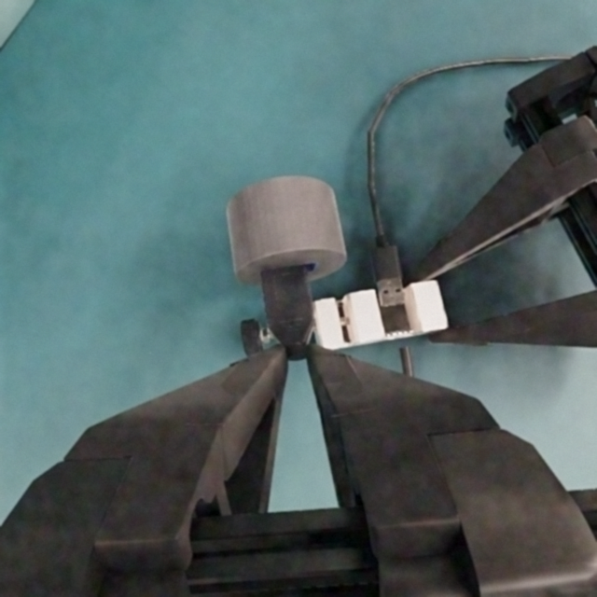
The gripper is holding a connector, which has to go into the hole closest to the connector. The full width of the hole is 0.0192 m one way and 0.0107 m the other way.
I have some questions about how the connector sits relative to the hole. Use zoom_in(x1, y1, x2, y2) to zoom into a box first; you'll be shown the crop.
zoom_in(180, 230, 360, 410)
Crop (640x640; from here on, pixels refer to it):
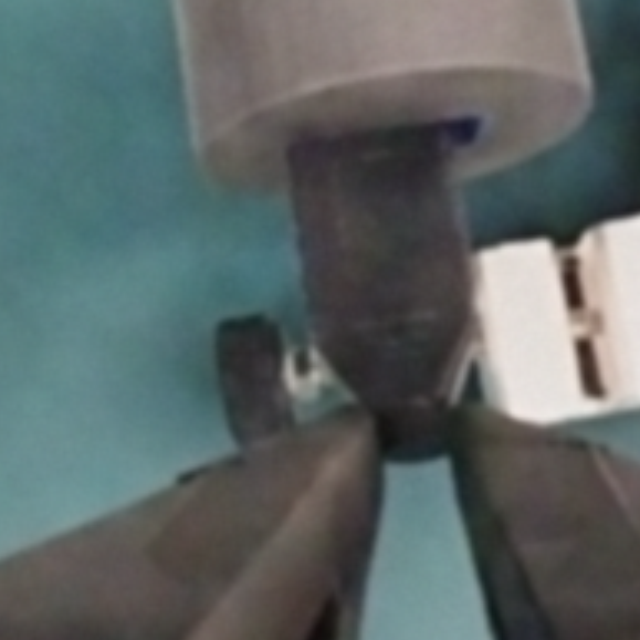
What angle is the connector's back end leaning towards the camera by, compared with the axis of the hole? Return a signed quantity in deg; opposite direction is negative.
+11
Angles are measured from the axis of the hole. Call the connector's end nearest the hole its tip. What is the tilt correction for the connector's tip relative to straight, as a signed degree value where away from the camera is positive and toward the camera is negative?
-11°
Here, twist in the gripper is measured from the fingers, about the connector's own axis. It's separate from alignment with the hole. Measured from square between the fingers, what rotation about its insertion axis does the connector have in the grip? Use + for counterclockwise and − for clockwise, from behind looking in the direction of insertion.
-4°
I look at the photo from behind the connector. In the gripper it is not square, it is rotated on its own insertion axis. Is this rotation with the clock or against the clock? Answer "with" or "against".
with
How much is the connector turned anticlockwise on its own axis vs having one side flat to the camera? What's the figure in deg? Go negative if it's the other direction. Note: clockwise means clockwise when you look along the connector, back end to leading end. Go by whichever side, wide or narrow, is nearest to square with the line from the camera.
-2
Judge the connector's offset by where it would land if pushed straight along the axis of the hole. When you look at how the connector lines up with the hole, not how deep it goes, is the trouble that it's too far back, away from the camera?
No
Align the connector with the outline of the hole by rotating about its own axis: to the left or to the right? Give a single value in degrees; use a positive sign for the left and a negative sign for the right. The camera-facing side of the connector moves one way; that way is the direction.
-2
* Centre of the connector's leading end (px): (365, 148)
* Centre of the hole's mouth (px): (396, 141)
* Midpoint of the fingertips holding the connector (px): (412, 436)
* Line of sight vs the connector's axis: 62°
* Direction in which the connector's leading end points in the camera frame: [-0.16, -0.90, 0.41]
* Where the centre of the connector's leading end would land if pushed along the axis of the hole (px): (363, 136)
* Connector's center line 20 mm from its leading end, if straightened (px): (394, 327)
